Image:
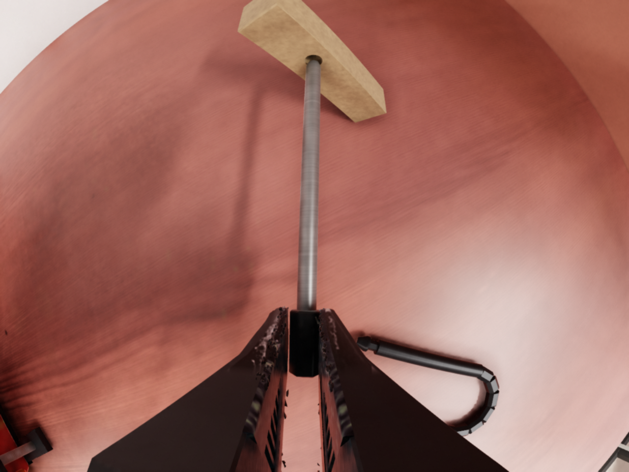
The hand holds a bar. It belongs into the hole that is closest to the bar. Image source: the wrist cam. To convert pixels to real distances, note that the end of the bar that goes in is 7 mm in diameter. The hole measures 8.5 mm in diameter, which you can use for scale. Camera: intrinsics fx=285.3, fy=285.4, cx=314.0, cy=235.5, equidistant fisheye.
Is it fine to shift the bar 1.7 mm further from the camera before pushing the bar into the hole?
No. That move goes the wrong way. Shift the bar 1.7 mm nearer to the camera. Then push it straight in.

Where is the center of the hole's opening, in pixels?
x=313, y=60

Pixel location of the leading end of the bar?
x=313, y=63

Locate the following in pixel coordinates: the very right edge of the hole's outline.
x=322, y=60

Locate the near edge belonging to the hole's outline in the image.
x=313, y=54

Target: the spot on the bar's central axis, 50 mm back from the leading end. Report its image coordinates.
x=310, y=153

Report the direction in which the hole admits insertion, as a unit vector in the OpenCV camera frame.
[0.00, -0.99, 0.16]

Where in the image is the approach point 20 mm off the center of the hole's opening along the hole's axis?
x=313, y=92

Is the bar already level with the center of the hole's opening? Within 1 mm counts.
Yes

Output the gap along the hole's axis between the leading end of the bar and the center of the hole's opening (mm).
0.1 mm

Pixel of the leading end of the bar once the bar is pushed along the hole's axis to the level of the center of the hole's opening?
x=313, y=63
